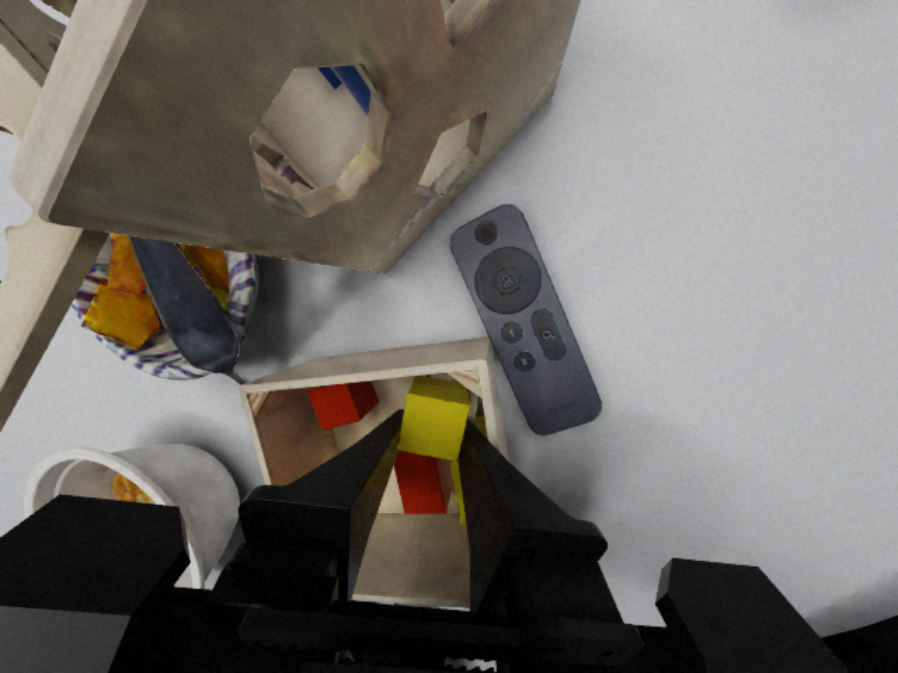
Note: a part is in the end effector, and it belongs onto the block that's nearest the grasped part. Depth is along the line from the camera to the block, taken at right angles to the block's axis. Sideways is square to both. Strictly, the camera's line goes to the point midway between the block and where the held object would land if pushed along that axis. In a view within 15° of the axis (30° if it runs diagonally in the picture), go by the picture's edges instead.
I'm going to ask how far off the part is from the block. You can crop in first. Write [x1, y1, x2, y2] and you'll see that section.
[350, 320, 500, 470]
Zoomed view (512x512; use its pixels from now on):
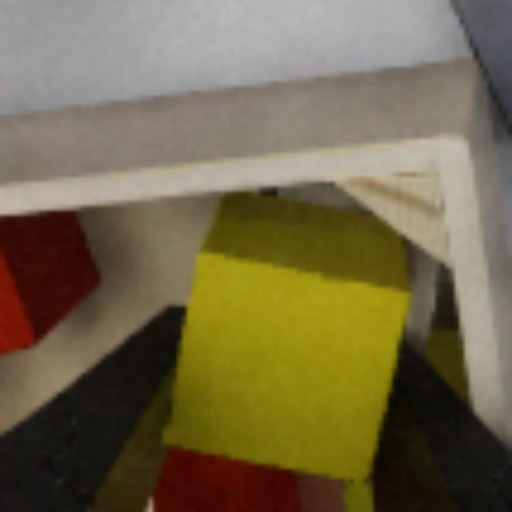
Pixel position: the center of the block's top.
(348, 275)
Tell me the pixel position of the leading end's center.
(297, 285)
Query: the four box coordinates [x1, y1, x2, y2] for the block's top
[249, 172, 454, 377]
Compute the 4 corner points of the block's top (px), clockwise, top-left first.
(276, 172), (454, 213), (419, 377), (249, 333)
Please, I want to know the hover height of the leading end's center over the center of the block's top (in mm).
3.0 mm
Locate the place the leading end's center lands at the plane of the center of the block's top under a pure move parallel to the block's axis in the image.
(301, 278)
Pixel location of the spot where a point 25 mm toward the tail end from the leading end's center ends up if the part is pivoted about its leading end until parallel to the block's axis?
(256, 359)
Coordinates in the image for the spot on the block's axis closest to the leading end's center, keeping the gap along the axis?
(345, 282)
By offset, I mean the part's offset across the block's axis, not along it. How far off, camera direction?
4.4 mm too far from the camera.
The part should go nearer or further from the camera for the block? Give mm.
Nearer, 4.4 mm.
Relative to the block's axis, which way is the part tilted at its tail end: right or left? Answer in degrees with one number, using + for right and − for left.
9
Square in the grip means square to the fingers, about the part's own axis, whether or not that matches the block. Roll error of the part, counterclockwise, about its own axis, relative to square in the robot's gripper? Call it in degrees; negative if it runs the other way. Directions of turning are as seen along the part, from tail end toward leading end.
-2
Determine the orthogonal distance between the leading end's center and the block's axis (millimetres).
8.1 mm
